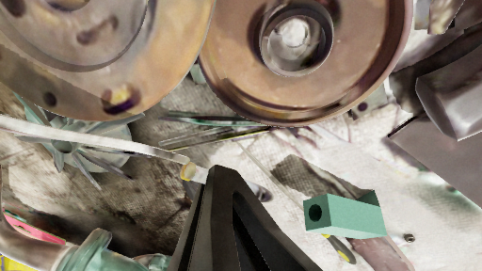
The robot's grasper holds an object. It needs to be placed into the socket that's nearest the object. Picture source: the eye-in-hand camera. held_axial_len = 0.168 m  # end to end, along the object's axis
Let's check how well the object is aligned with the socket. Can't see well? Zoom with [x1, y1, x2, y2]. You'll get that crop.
[250, 170, 350, 270]
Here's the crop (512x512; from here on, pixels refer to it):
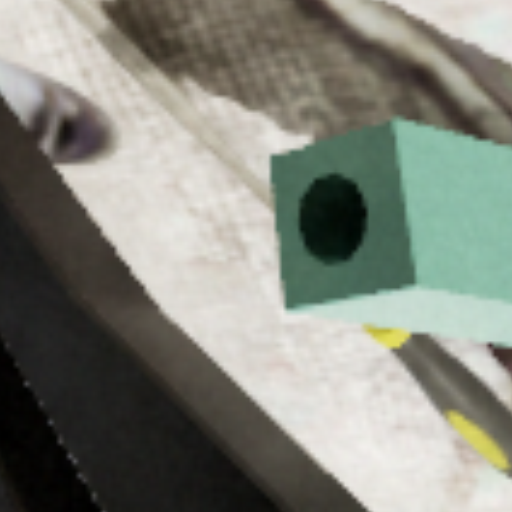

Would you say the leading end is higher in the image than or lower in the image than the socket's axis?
higher

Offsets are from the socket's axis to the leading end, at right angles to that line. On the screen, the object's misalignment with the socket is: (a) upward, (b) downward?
(a) upward
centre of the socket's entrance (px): (331, 218)
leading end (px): (108, 141)
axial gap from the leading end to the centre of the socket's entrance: 35 mm
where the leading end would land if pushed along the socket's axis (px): (334, 189)
